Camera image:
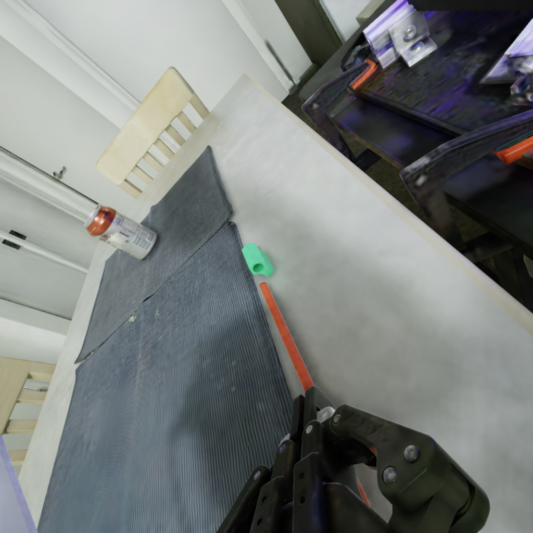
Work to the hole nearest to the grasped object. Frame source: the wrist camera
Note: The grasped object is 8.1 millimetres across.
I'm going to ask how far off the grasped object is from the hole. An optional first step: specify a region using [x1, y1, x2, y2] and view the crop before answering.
[210, 240, 310, 340]
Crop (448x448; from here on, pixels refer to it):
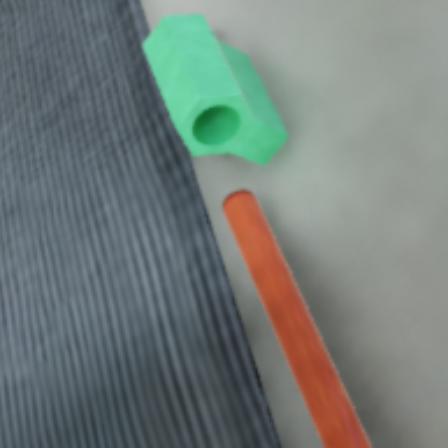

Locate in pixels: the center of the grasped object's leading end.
[238, 202]

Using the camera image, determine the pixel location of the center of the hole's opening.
[216, 125]

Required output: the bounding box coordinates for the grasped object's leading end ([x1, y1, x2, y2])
[221, 188, 255, 216]

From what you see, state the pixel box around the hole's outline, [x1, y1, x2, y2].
[192, 105, 240, 145]

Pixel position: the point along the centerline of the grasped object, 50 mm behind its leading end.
[312, 369]

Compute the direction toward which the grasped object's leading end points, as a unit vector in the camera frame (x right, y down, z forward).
[-0.30, -0.60, 0.74]

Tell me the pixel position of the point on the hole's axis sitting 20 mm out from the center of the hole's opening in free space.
[240, 180]

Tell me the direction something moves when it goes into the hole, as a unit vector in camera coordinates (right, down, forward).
[-0.29, -0.60, 0.75]

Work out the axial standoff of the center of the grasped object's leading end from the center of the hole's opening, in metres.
0.0206 m

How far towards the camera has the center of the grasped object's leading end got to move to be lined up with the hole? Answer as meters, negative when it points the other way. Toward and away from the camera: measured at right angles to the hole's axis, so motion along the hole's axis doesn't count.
0.0054
